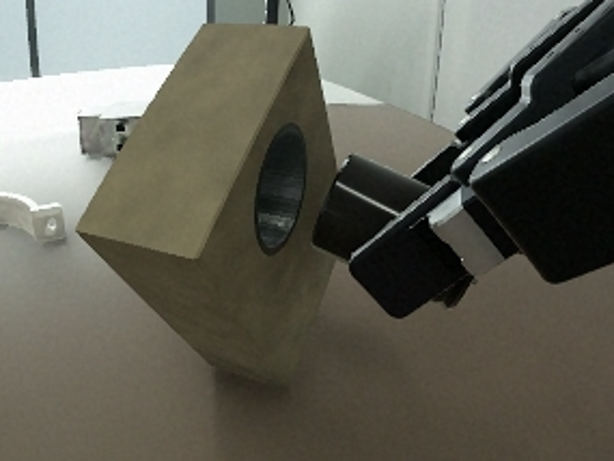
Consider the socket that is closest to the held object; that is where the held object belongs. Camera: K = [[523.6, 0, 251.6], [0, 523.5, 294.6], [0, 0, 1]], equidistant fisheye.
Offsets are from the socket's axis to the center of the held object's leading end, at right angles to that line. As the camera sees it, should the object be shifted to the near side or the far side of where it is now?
the near side
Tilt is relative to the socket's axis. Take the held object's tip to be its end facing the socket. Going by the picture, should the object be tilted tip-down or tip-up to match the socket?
tip-down
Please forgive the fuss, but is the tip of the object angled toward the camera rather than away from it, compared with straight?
Yes
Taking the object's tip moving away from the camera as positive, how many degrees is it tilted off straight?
-8°
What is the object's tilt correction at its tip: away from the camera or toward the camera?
The tip needs 8° away from the camera.
